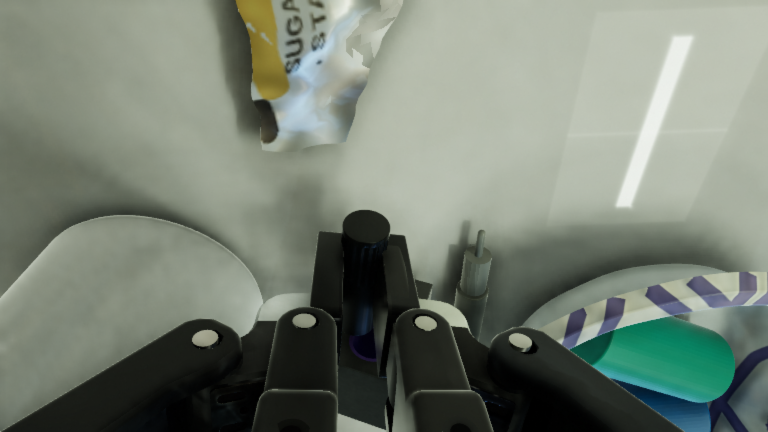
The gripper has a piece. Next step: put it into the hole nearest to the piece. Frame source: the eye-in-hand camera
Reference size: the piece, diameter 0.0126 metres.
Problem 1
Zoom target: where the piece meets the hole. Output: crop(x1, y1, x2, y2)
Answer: crop(280, 190, 480, 390)
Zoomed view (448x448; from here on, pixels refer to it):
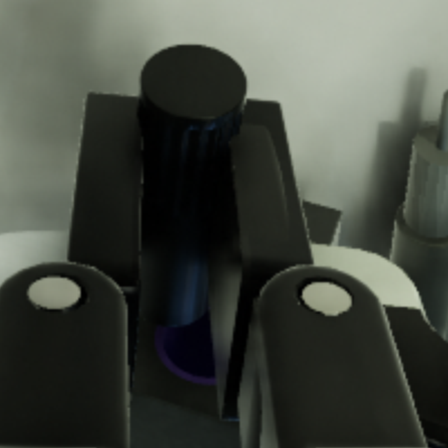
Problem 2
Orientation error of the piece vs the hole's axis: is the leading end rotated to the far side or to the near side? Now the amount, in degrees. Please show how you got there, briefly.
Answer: Leading end at (170, 290)
30 mm back along its center line: (186, 148)
If it were straight, that would be at (173, 136)
The difference has a component of 11.2 px to the near side
At about 5.55 px/mm, that's 11.2 / 5.55 = 2.0 mm
Its rear end leans asin(2.0 / 30) = 4° that way, so its leading end points to the far side
Answer: 4° to the far side
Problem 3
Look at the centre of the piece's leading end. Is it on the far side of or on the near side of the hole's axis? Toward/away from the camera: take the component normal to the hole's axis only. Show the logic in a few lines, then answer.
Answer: Leading end at (170, 290), hole at (209, 337)
Gap along the axis ≈ 4.6 mm
Pushed straight in, it lands at (169, 310)
Its miss has a component of 26.1 px to the far side
Scale that way ≈ 5.71 px/mm
Offset = 26.1 / 5.71 = 4.6 mm
Answer: far side
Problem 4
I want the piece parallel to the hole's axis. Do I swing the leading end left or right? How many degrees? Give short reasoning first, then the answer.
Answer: Leading end at (170, 290)
30 mm back along its center line: (186, 148)
If it were straight, that would be at (173, 136)
The difference has a component of 13.8 px right
At about 8.05 px/mm, that's 13.8 / 8.05 = 1.7 mm
Its rear end leans asin(1.7 / 30) = 3° that way, so its leading end points left
Answer: 3° right
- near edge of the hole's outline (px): (208, 377)
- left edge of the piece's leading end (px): (125, 287)
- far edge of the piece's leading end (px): (172, 254)
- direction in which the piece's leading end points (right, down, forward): [-0.11, 0.73, 0.68]
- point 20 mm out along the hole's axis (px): (214, 243)
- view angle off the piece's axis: 35°
